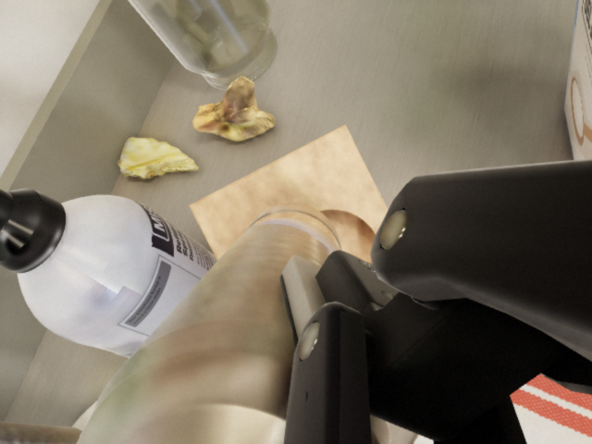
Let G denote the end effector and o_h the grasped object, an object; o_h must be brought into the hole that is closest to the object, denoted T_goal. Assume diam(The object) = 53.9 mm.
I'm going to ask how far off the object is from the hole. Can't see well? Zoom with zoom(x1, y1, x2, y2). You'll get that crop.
zoom(90, 94, 440, 444)
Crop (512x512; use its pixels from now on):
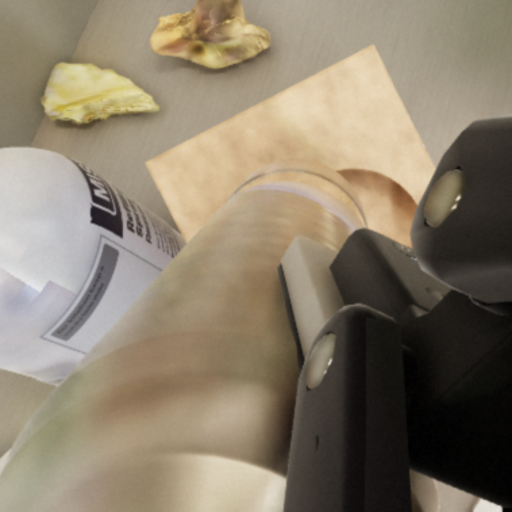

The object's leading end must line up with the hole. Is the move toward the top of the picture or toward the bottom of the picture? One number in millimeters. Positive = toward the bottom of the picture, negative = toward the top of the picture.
6.3

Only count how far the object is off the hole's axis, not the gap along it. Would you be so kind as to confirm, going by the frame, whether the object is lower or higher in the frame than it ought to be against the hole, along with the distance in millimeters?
Higher, 6.3 mm

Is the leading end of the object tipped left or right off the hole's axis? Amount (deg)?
5° left

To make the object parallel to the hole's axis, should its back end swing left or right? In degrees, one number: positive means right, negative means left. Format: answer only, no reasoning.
-5

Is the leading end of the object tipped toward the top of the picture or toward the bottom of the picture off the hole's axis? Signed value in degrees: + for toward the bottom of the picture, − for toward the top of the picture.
-1

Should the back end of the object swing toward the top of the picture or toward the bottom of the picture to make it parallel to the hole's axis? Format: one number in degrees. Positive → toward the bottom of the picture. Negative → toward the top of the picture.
-1

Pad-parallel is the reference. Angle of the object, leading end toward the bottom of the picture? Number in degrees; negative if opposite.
1

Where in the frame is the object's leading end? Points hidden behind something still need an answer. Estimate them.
(296,227)

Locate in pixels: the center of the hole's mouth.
(354,239)

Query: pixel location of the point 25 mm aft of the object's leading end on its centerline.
(292,242)

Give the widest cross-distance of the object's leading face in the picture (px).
139

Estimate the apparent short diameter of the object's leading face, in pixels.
136

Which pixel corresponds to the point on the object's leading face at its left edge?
(226,227)

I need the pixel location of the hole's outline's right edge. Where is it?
(426,241)

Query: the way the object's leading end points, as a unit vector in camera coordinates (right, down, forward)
[0.04, -0.14, 0.99]

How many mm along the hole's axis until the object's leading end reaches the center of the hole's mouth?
Hard to tell when looking along the axis: probably 0 to 29 mm. A look from the side would settle it.

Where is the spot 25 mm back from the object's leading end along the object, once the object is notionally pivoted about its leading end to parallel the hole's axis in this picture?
(286,241)

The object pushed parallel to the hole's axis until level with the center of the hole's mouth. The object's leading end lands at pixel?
(299,222)
